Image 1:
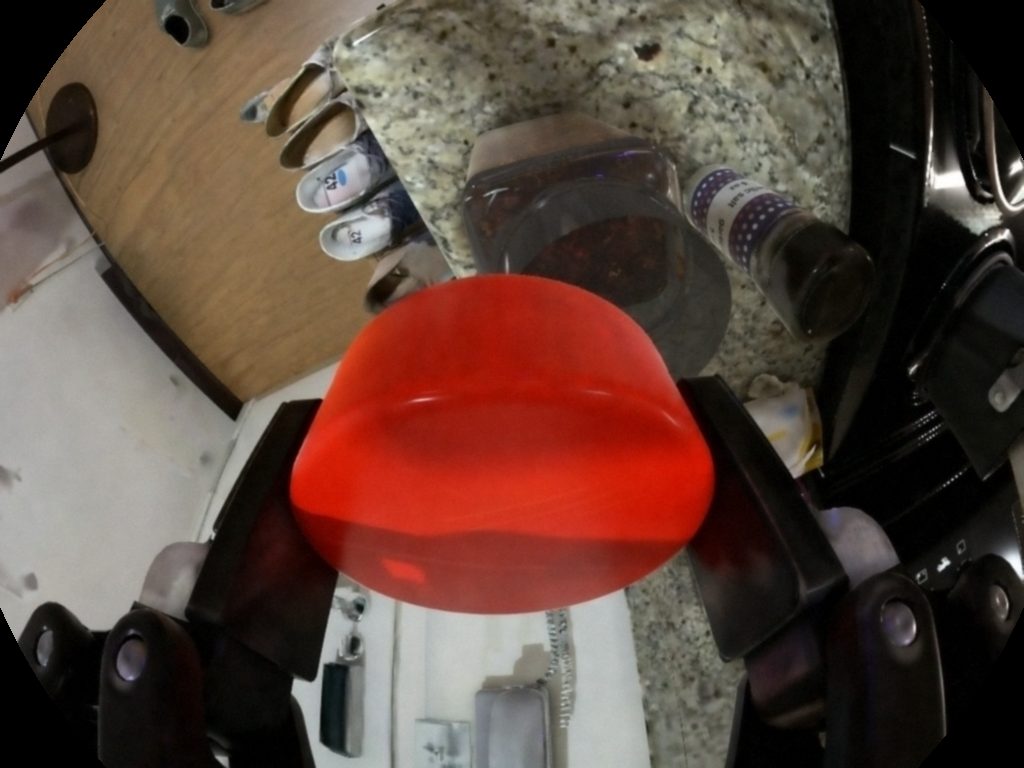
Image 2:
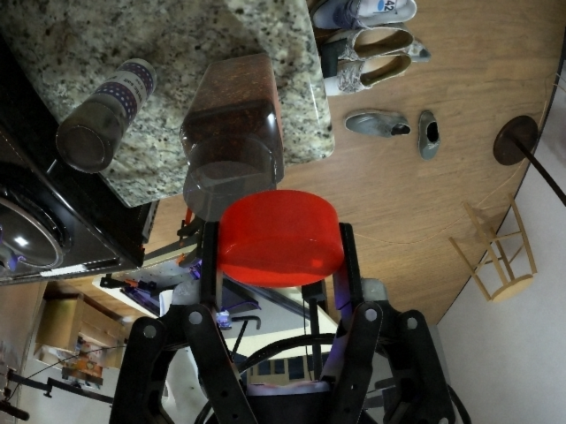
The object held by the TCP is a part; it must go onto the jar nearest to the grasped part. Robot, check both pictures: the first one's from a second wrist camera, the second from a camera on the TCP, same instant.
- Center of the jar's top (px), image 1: [622, 335]
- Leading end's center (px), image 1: [502, 433]
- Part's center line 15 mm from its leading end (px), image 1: [505, 510]
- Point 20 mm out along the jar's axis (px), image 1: [653, 408]
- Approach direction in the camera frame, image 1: [-0.05, -0.69, 0.72]
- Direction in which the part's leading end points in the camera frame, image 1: [-0.04, -0.62, 0.78]
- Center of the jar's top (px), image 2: [229, 198]
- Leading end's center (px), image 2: [279, 224]
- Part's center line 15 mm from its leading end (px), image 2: [280, 253]
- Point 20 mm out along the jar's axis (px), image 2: [226, 228]
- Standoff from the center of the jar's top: 1.98 cm
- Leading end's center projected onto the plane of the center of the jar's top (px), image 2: [277, 194]
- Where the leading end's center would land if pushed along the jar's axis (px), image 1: [498, 355]

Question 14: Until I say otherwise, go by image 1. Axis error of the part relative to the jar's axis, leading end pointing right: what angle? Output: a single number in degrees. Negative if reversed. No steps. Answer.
-1

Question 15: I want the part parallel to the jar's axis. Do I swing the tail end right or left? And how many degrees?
1 deg left

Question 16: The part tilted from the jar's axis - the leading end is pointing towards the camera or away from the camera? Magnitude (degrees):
6 deg away

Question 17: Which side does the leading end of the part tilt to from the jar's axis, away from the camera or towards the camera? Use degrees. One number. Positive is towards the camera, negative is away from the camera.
-6
